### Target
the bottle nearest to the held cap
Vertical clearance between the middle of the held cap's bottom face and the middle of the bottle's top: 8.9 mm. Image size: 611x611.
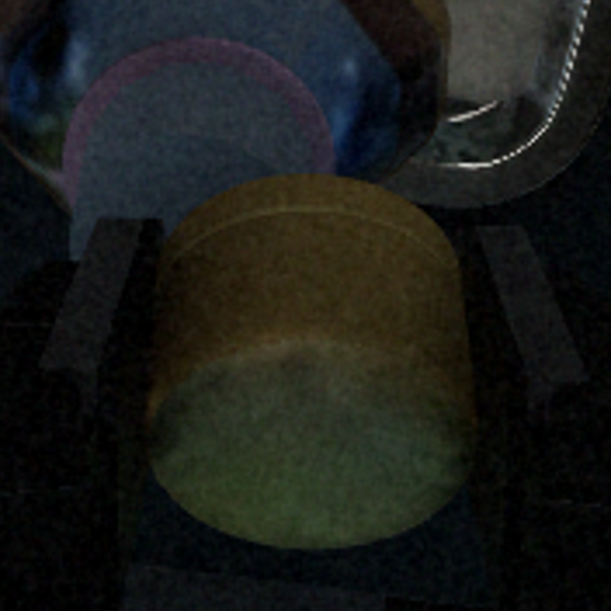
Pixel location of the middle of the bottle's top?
(190, 246)

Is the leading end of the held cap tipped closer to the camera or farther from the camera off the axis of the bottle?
closer

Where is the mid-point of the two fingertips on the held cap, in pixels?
(309, 331)

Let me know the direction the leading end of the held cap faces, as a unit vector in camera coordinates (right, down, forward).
[0.02, -0.55, 0.84]

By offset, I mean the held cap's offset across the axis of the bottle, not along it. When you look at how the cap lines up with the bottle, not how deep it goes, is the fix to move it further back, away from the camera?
Yes

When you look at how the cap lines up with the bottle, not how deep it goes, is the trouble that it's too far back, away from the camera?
No

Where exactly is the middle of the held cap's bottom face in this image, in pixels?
(307, 285)

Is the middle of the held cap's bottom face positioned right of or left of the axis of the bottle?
right

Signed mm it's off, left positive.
-13 mm

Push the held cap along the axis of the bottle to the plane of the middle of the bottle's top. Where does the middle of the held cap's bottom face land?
(306, 244)

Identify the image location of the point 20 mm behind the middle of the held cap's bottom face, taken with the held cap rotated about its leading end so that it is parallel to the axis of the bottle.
(310, 395)

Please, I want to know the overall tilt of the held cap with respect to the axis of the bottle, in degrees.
17.1°
